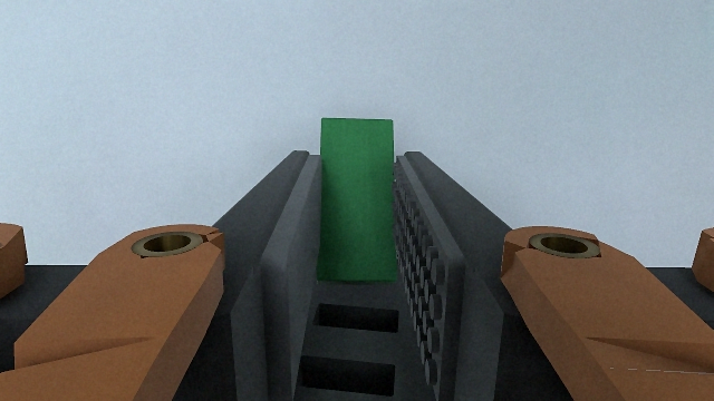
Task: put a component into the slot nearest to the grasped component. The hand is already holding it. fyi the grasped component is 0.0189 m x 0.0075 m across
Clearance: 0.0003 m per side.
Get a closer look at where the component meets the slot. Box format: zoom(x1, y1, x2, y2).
zoom(130, 51, 480, 401)
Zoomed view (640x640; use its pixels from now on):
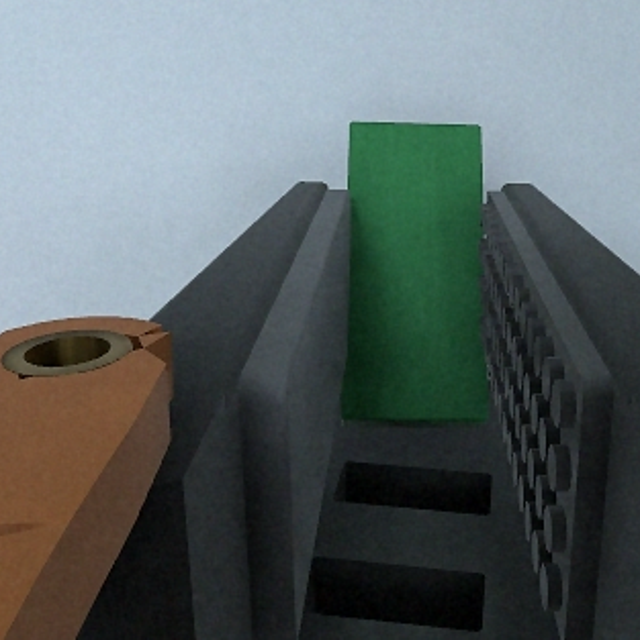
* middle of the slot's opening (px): [414, 487]
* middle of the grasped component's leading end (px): [413, 424]
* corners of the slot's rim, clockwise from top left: [345, 460], [492, 474], [489, 516], [331, 500]
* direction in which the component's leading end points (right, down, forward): [0.00, 0.95, -0.30]
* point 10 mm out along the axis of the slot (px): [415, 421]
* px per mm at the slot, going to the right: 7.8
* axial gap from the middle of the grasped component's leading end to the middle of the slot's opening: 5.5 mm
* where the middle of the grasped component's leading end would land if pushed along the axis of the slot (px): [413, 458]
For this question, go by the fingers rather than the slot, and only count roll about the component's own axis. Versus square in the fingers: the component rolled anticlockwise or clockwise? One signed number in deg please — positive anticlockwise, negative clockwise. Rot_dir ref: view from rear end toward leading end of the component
+2.3
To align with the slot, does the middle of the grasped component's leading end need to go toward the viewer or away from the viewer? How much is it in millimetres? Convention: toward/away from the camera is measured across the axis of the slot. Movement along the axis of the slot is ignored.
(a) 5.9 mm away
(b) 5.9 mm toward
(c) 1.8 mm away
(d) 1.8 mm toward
b
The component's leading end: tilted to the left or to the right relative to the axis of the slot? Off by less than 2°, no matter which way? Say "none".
none
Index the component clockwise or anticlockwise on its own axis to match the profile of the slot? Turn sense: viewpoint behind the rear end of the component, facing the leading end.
clockwise
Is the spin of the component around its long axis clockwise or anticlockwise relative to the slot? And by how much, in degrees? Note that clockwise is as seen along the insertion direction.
anticlockwise, 10.2°
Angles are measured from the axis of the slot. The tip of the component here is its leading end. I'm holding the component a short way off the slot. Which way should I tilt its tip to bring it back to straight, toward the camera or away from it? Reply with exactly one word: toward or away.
away
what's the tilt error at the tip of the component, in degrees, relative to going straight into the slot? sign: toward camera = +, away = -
+42.0°
